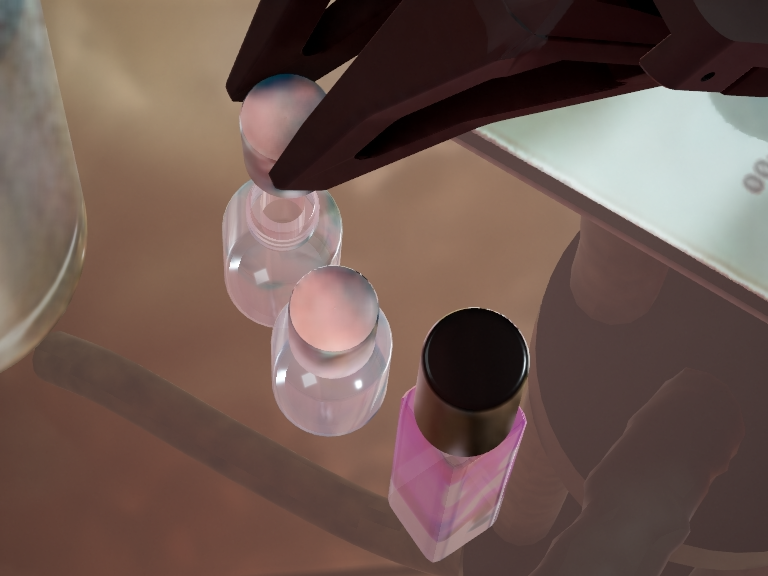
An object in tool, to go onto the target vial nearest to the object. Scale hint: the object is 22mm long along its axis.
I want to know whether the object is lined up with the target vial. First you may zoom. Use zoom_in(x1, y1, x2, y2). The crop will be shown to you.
zoom_in(160, 90, 360, 290)
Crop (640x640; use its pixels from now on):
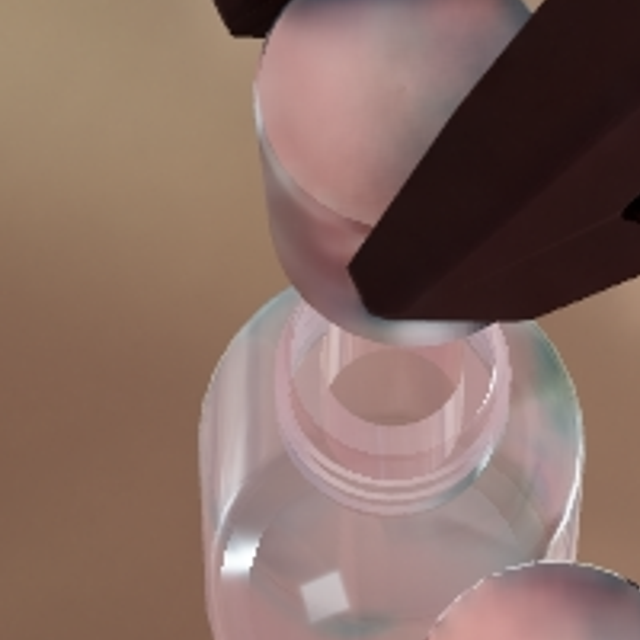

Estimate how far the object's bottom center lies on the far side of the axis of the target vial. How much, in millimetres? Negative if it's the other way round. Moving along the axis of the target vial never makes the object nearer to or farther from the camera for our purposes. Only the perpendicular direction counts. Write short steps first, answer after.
Bottom at (413, 207), target vial at (392, 357)
Gap along the axis ≈ 19.4 mm
Pushed straight on, it lands at (411, 308)
Its miss has a component of 49.7 px further from the camera
Scale that way ≈ 16.27 px/mm
Offset = 49.7 / 16.27 = 3.1 mm
=> 3.1

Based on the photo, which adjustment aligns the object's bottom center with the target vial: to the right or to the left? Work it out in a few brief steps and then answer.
Bottom at (413, 207), target vial at (392, 357)
Gap along the axis ≈ 19.4 mm
Pushed straight on, it lands at (411, 308)
Its miss has a component of 17.6 px to the right
Scale that way ≈ 17.02 px/mm
Offset = 17.6 / 17.02 = 1.0 mm
=> Left
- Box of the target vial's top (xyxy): [287, 257, 497, 458]
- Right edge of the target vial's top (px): (498, 359)
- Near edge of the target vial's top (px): (390, 459)
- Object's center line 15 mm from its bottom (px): (408, 126)
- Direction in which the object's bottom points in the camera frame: [-0.01, 0.26, 0.97]
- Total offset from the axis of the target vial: 3.2 mm
